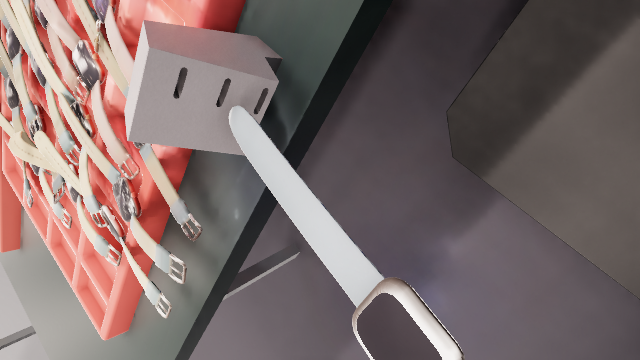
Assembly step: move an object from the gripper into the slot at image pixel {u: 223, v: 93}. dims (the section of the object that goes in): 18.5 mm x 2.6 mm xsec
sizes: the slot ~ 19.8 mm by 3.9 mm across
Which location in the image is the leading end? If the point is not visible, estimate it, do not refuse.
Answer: (231, 111)
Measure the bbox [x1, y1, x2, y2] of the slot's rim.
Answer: [216, 78, 230, 107]
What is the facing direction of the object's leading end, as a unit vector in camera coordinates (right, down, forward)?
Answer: [-0.55, -0.67, 0.51]
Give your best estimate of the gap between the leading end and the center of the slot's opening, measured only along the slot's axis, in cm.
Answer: 0.68
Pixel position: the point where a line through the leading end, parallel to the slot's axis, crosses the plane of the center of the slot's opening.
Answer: (228, 104)
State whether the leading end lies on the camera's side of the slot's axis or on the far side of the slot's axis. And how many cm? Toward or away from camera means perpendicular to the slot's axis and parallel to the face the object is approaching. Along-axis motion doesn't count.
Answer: 0.89 cm to the far side
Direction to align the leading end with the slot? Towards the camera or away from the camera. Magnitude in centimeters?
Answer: 0.89 cm towards
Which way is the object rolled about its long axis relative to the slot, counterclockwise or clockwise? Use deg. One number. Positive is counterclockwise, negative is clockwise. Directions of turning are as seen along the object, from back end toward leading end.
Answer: -0.9
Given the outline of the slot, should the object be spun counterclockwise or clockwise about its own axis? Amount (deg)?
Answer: 0.9° counterclockwise
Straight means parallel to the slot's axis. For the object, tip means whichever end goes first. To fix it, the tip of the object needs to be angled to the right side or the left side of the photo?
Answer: It needs to be angled to the right side.
